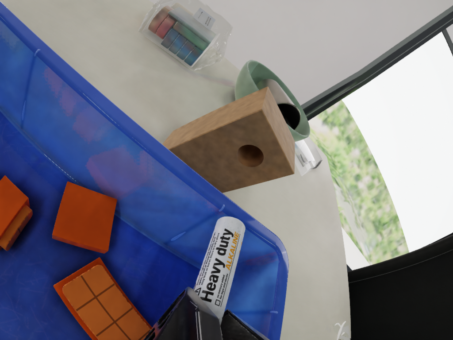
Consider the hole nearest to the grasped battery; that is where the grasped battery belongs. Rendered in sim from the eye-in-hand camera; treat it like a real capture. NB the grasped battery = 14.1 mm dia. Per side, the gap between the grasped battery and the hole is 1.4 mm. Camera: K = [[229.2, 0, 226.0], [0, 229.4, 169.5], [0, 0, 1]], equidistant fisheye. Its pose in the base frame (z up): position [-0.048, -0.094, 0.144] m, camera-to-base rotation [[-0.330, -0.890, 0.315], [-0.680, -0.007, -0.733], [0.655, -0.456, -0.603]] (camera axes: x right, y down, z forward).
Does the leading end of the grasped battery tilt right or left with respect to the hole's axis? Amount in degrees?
0 deg

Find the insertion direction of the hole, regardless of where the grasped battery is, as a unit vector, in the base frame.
[0.71, -0.70, 0.00]

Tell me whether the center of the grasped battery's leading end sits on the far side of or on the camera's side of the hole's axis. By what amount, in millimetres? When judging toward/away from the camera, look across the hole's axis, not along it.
4.7 mm to the far side

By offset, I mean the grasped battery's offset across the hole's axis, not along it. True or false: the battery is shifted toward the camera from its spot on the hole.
False

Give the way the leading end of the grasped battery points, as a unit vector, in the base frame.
[0.72, -0.70, 0.00]
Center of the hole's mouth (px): x=250, y=156
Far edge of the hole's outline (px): x=247, y=166
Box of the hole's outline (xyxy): [236, 144, 263, 167]
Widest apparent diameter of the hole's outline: 27 px
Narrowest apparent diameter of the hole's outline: 22 px
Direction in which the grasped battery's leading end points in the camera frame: [0.24, -0.63, 0.74]
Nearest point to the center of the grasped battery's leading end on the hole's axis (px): x=231, y=219
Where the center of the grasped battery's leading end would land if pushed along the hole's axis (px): x=249, y=162
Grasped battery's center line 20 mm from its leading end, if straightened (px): x=220, y=260
